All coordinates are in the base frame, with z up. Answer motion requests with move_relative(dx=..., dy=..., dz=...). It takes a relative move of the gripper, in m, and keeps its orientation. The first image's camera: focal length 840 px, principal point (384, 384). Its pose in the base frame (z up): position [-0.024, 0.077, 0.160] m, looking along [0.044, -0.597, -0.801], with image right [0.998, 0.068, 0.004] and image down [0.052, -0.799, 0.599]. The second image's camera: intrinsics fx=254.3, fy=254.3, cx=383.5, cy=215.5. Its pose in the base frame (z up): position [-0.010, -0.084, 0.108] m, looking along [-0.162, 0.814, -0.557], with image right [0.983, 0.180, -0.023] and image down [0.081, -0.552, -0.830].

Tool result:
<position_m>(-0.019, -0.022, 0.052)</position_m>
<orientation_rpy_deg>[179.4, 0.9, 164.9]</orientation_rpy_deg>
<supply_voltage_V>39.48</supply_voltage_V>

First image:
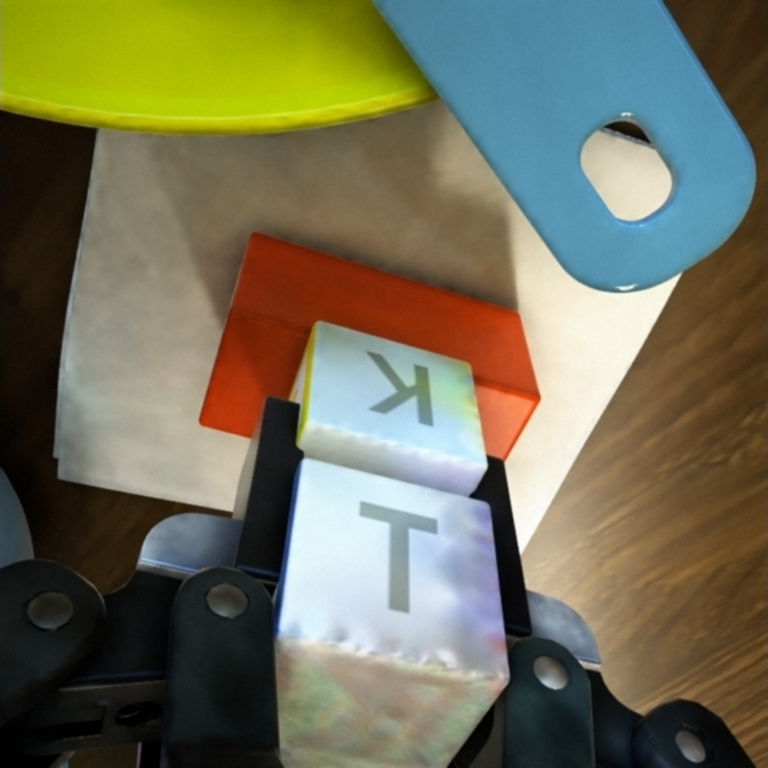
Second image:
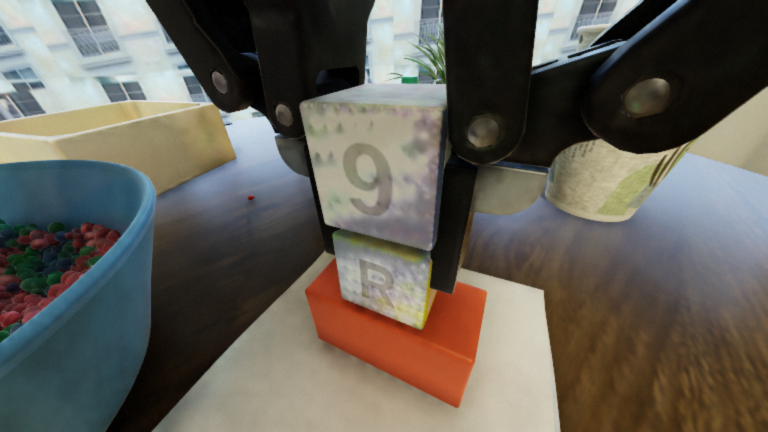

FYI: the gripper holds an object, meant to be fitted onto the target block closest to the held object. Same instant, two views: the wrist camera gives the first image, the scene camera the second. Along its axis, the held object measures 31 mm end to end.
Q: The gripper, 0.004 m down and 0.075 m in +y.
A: move_relative(dx=0.000, dy=0.075, dz=-0.004)
